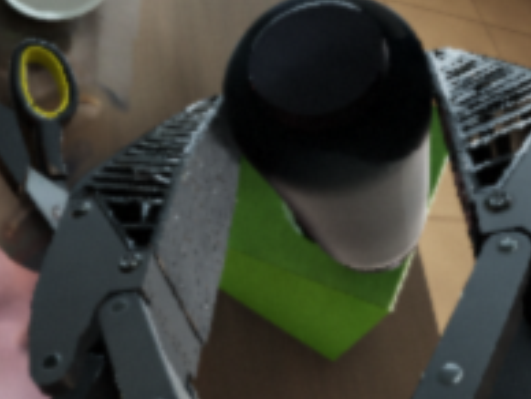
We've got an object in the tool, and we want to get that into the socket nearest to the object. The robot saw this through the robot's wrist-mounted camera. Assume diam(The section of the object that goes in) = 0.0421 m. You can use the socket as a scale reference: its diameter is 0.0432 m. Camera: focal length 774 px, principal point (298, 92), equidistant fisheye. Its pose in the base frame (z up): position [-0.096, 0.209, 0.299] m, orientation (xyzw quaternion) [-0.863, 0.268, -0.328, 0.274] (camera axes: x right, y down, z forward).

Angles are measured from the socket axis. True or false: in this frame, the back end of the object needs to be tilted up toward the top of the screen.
False
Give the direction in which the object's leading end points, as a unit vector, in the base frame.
[0.62, -0.16, -0.77]
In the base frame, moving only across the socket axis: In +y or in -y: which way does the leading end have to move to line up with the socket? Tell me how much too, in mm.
+y, 19 mm
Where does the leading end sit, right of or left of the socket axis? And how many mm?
right, 13 mm
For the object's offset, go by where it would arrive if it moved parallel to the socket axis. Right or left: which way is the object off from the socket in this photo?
It's off to the right.
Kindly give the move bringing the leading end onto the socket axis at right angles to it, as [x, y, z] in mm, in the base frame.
[-0.7, 19.4, -0.6]
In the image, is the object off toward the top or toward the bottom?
Bottom
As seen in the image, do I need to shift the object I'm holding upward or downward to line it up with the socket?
upward
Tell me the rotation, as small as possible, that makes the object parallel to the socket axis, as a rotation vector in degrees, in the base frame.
[7, -4, 6]
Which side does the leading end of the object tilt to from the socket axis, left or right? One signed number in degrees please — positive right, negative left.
+3
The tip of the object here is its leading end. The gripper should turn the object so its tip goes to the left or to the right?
So the tip goes to the left.
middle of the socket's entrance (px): (336, 190)
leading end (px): (372, 225)
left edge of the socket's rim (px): (280, 191)
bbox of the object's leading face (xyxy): [322, 177, 422, 274]
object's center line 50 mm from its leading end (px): (357, 180)
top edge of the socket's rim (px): (336, 134)
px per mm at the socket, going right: 2.6
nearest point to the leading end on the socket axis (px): (335, 188)
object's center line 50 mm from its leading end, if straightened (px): (365, 207)
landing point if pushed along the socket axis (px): (372, 226)
